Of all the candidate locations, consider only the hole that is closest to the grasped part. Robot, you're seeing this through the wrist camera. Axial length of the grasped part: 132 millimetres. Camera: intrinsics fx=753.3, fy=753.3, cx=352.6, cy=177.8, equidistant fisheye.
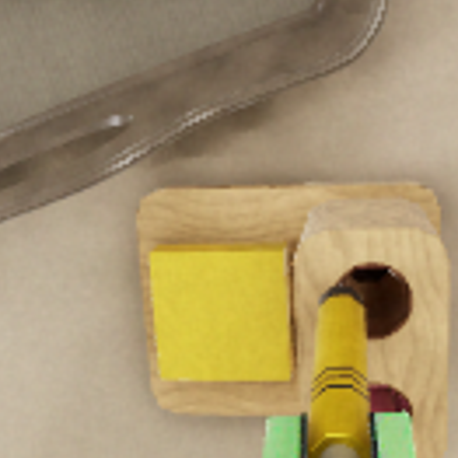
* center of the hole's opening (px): (372, 302)
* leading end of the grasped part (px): (341, 304)
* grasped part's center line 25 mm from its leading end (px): (340, 345)
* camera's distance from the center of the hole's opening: 22.4 cm
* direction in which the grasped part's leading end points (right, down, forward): [-0.01, -0.27, 0.96]
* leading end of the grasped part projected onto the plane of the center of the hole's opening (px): (341, 301)
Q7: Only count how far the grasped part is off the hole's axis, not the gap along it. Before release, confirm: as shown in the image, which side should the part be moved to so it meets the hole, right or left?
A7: Right
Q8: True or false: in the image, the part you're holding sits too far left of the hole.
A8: True
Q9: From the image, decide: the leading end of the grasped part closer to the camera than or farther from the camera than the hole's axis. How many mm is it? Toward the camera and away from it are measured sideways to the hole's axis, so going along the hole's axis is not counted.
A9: 0.4 mm closer
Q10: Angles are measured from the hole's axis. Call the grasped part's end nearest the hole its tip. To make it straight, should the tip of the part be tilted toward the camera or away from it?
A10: The tip should be tilted 9° away from the camera.
